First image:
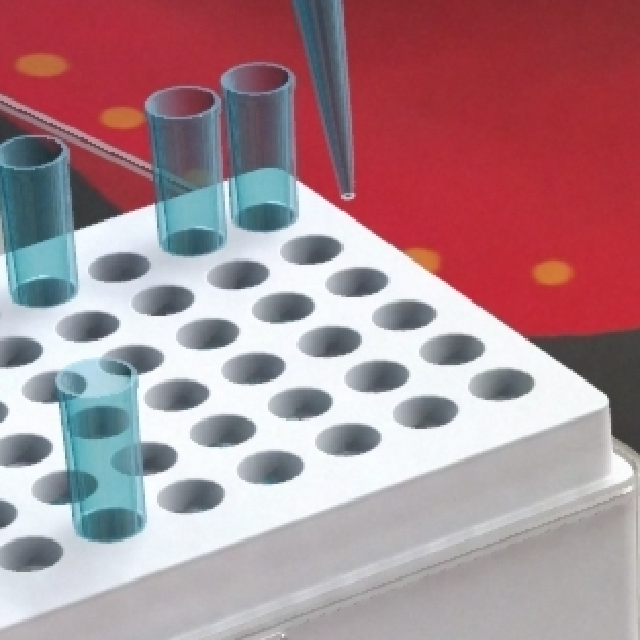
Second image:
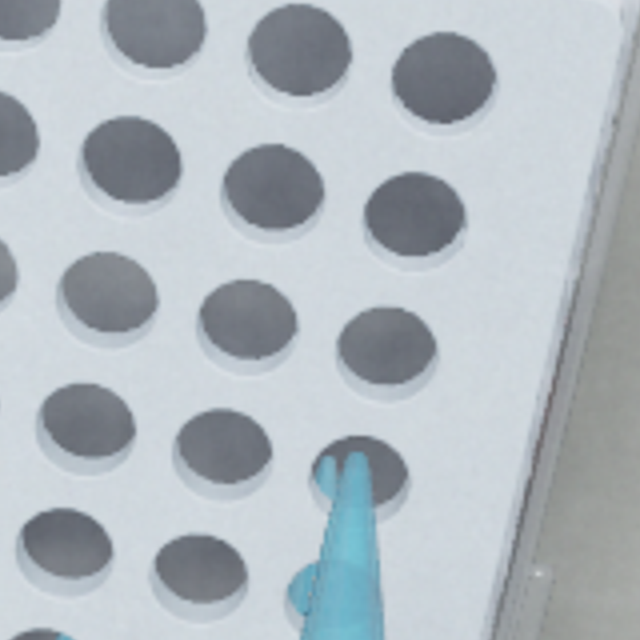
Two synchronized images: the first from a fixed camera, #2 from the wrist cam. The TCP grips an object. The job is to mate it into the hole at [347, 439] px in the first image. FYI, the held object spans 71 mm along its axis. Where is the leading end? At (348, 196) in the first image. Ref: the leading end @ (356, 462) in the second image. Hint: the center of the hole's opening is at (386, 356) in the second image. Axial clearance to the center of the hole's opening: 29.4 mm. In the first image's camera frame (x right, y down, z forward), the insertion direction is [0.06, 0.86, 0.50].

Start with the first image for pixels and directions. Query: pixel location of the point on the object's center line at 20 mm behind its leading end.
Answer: (323, 41)

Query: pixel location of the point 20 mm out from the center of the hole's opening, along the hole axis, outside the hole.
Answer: (337, 285)

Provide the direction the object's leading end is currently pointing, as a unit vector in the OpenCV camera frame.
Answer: [0.14, 0.83, 0.55]

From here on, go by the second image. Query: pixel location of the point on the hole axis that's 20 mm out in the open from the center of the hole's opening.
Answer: (381, 459)

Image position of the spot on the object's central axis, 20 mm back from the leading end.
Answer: (343, 627)

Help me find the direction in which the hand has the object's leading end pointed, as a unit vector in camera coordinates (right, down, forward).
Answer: [0.05, -0.47, 0.88]

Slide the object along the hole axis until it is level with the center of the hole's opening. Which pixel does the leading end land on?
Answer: (366, 309)

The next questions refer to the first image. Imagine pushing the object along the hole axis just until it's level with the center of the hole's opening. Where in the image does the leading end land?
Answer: (362, 422)

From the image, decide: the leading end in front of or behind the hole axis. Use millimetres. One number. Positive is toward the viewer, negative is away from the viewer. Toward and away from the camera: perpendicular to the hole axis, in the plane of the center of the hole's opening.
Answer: -3.6

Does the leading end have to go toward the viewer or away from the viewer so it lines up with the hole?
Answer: toward

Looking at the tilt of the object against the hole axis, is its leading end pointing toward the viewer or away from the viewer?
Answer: away

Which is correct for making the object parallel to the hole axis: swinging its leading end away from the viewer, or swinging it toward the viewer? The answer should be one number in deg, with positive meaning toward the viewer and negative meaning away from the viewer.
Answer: 3

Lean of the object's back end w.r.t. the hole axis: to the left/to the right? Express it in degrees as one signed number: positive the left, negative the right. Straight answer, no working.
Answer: 5

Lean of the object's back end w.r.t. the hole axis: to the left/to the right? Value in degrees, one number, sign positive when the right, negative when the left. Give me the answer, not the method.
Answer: -5

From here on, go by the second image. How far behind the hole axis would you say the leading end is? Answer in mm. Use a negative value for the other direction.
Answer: -3.7

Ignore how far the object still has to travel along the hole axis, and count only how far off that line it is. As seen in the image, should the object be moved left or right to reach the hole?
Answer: Right

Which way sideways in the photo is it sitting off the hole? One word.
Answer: left

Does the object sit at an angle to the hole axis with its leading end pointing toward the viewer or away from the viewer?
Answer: toward

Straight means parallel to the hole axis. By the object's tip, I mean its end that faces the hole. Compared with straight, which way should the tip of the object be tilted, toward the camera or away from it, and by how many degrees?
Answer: Away from the camera, 6°
